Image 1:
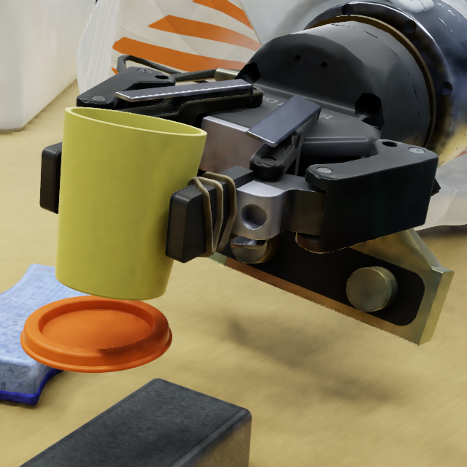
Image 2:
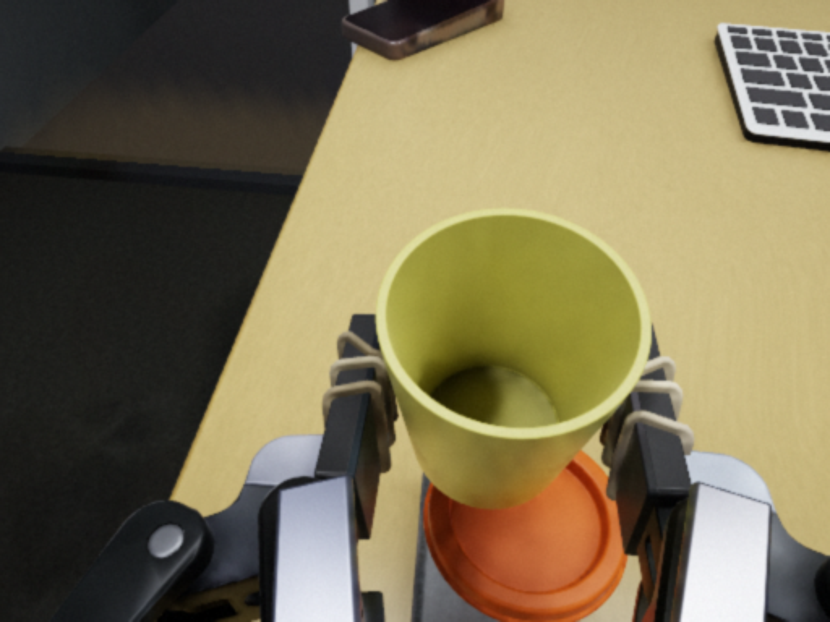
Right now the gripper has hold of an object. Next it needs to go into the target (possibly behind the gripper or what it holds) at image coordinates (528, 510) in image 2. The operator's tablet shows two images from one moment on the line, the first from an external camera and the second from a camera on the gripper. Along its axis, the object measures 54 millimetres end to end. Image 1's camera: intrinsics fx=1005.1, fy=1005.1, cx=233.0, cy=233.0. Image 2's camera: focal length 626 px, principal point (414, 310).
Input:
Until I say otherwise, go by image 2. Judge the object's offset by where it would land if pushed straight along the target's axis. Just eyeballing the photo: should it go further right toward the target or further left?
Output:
It should go further right.
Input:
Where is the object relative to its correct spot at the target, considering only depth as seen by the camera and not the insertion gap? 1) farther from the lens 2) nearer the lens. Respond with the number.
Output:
1
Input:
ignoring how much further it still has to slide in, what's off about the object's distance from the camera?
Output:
it's too far
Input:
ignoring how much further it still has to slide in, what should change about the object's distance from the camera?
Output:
make it closer
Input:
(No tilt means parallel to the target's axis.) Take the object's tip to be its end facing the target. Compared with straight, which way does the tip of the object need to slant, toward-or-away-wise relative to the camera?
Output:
Toward the camera
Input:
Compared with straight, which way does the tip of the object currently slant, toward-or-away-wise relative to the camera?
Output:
Away from the camera
